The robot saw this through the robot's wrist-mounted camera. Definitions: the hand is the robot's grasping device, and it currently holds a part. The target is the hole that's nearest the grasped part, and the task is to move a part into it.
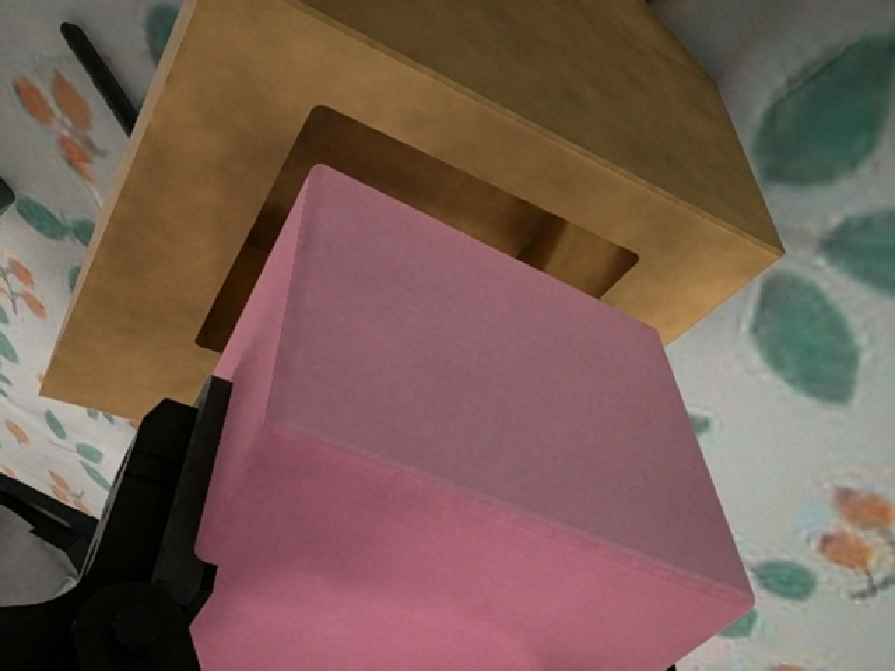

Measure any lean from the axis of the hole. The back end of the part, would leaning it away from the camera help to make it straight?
Yes

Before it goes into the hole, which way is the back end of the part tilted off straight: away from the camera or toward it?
The back end is tilted 10° toward the camera.

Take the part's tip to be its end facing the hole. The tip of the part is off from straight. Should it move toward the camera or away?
toward

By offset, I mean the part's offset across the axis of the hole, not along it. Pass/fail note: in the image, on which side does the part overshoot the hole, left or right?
Right

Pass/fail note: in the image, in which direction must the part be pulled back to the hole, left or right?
Left
